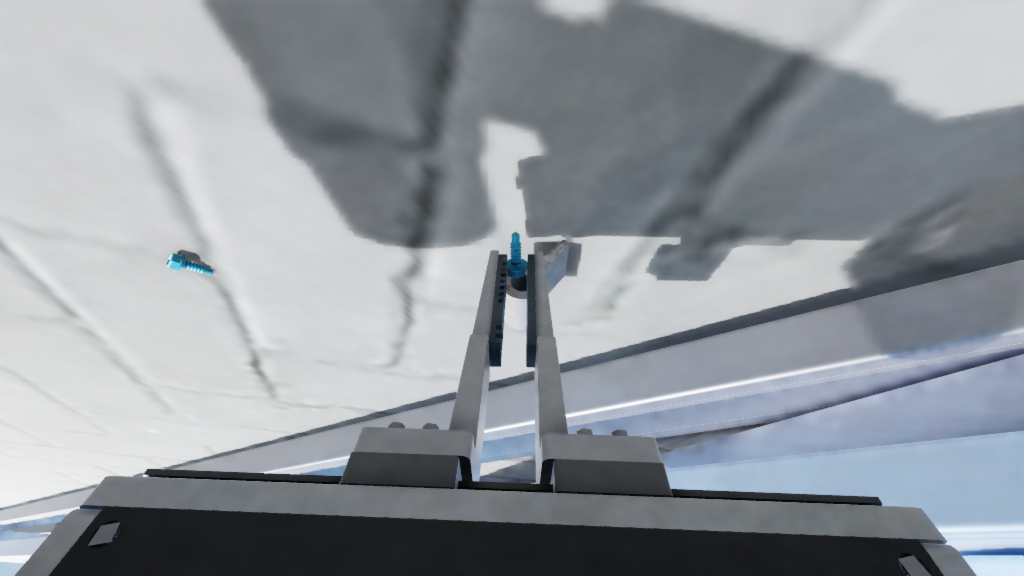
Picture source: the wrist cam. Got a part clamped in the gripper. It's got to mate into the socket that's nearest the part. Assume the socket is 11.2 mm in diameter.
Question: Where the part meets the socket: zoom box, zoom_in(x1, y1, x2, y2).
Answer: zoom_in(470, 230, 580, 340)
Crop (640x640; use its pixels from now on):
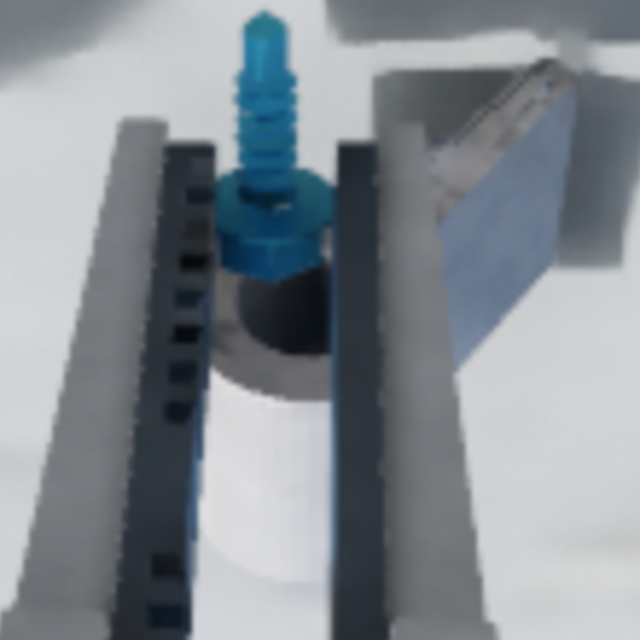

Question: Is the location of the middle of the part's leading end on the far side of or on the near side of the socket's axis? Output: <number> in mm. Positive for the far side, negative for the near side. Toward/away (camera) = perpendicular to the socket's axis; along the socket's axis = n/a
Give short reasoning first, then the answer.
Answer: Leading end at [269, 254], socket at [307, 300]
Gap along the axis ≈ 6.3 mm
Pushed straight in, it lands at [269, 305]
Its miss has a component of 5.5 px to the near side
Scale that way ≈ 9.98 px/mm
Offset = 5.5 / 9.98 = 0.6 mm
Answer: -0.6

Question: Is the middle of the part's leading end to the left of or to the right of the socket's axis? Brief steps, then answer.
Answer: Leading end at [269, 254], socket at [307, 300]
Gap along the axis ≈ 6.3 mm
Pushed straight in, it lands at [269, 305]
Its miss has a component of 37.2 px left
Scale that way ≈ 12.79 px/mm
Offset = 37.2 / 12.79 = 2.9 mm
Answer: Left

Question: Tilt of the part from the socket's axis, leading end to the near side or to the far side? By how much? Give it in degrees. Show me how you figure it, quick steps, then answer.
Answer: Leading end at [269, 254]
20 mm back along its center line: [264, 18]
If it were straight, that would be at [267, 68]
The difference has a component of 58.4 px to the far side
At about 10.16 px/mm, that's 58.4 / 10.16 = 5.7 mm
Its rear end leans asin(5.7 / 20) = 17° that way, so its leading end points to the near side
Answer: 17° to the near side
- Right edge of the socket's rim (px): [379, 300]
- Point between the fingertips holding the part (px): [270, 197]
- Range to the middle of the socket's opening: 18.0 cm
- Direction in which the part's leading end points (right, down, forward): [0.02, 0.81, 0.58]
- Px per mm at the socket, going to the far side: 10.0
